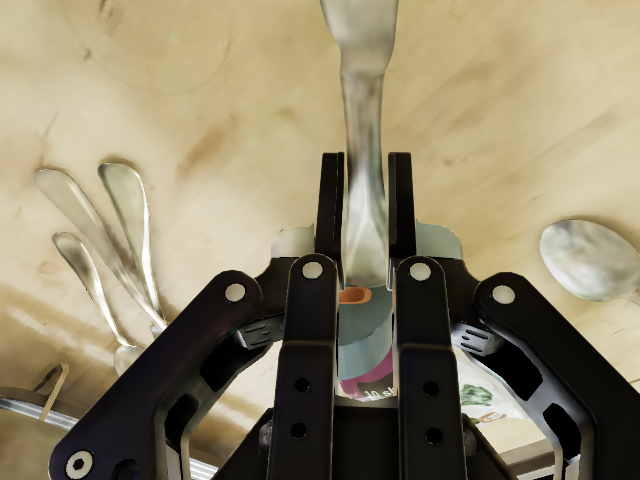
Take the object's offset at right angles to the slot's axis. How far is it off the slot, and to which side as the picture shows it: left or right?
16.8 mm to the right

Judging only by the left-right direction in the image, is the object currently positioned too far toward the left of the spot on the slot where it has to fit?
No

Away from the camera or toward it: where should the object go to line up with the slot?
Away from it

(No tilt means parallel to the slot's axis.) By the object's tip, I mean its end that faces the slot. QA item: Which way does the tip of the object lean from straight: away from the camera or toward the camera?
The tip leans 13.9° away from the camera.

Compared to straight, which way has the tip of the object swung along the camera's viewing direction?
Away from the camera

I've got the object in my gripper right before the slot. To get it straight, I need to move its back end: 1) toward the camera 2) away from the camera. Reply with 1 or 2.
2
